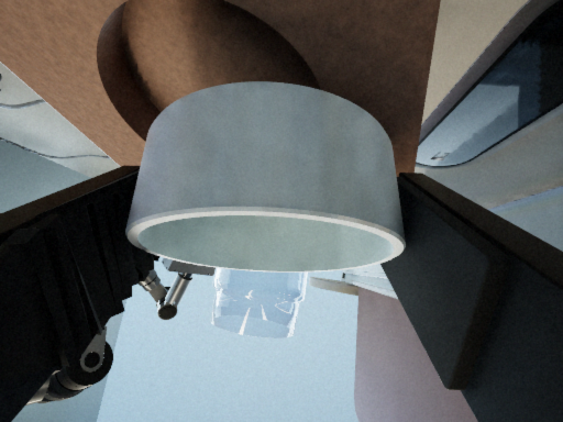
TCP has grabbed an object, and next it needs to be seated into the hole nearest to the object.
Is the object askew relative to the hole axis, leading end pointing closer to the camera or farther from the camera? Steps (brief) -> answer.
Leading end at x=271, y=164
20 mm back along its center line: x=267, y=228
If it were straight, that would be at x=257, y=222
The difference has a component of 3.7 px farther from the camera
At about 1.66 px/mm, that's 3.7 / 1.66 = 2.2 mm
Its tail end leans asin(2.2 / 20) = 6° that way, so its leading end points closer to the camera
So: Closer
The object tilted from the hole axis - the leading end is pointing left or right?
Left
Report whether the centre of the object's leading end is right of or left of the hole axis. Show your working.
Leading end at x=271, y=164, hole at x=215, y=117
Gap along the axis ≈ 14.5 mm
Pushed straight in, it lands at x=279, y=129
Its miss has a component of 64.4 px right
Scale that way ≈ 3.13 px/mm
Offset = 64.4 / 3.13 = 20.6 mm
So: Right
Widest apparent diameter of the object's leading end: 241 px
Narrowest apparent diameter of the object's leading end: 127 px
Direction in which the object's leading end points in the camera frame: [0.03, -0.94, 0.34]
